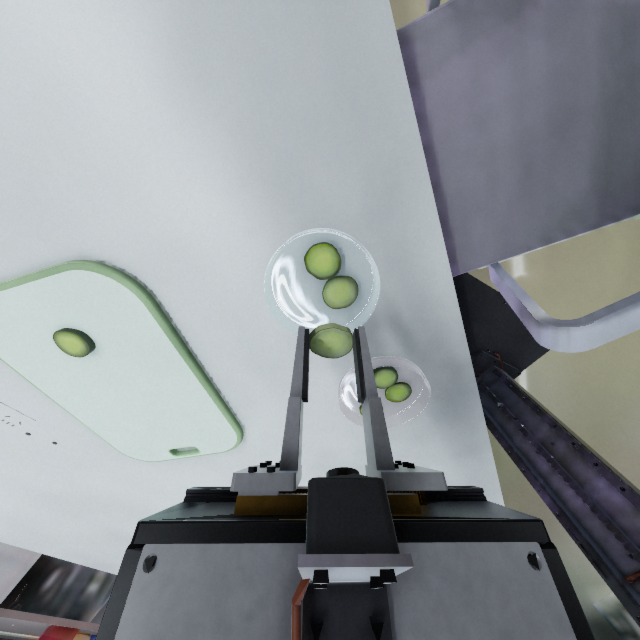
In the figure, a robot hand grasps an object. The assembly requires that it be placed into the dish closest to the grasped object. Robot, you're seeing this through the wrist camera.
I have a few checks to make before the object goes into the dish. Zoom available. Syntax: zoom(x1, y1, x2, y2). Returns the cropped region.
zoom(210, 180, 440, 410)
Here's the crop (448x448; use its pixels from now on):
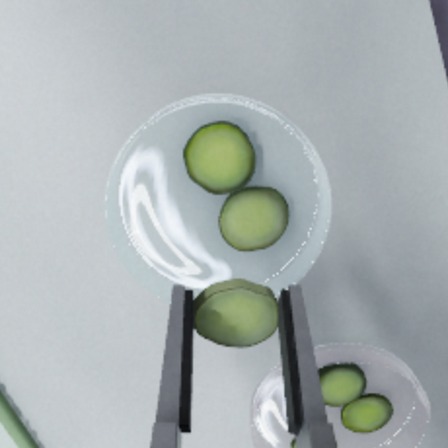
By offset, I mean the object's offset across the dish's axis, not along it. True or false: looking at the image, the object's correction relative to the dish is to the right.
False
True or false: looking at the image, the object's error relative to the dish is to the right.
True
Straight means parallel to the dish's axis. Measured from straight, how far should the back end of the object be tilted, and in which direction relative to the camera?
10°, toward the camera
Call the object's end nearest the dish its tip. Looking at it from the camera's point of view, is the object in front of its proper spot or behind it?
behind
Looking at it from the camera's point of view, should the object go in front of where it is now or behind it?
front
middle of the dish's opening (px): (217, 220)
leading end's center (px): (234, 309)
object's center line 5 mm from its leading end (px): (235, 318)
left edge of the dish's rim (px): (109, 225)
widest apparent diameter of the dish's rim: 220 px
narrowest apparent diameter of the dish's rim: 208 px
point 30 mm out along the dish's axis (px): (217, 250)
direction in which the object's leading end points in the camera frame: [-0.01, -0.62, 0.79]
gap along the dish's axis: 37 mm
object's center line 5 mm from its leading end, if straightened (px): (235, 317)
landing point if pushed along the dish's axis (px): (231, 264)
